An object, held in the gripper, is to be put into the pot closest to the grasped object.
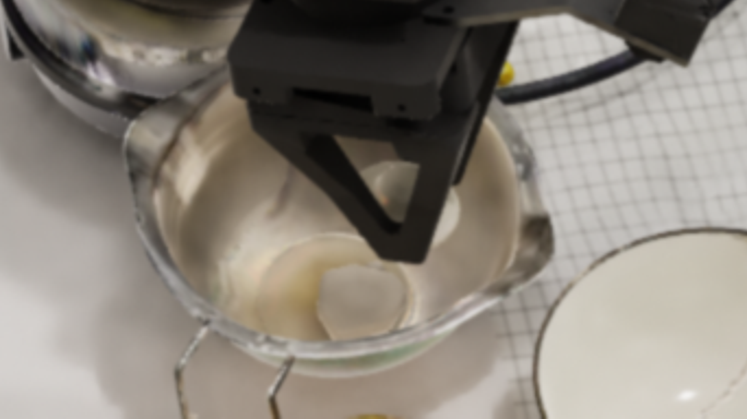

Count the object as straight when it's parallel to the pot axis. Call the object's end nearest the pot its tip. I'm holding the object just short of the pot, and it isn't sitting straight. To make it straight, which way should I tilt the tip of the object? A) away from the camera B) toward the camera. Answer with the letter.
A
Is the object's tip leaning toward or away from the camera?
It's leaning toward the camera.
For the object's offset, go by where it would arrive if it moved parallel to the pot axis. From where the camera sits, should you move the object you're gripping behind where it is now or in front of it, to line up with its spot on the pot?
Behind
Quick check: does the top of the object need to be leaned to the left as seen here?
Yes.
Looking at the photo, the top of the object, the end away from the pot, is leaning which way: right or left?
right
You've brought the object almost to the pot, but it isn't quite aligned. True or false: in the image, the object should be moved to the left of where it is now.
True
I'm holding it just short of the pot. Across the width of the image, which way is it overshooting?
To the right.
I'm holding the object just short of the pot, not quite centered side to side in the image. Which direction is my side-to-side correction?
Leftward.
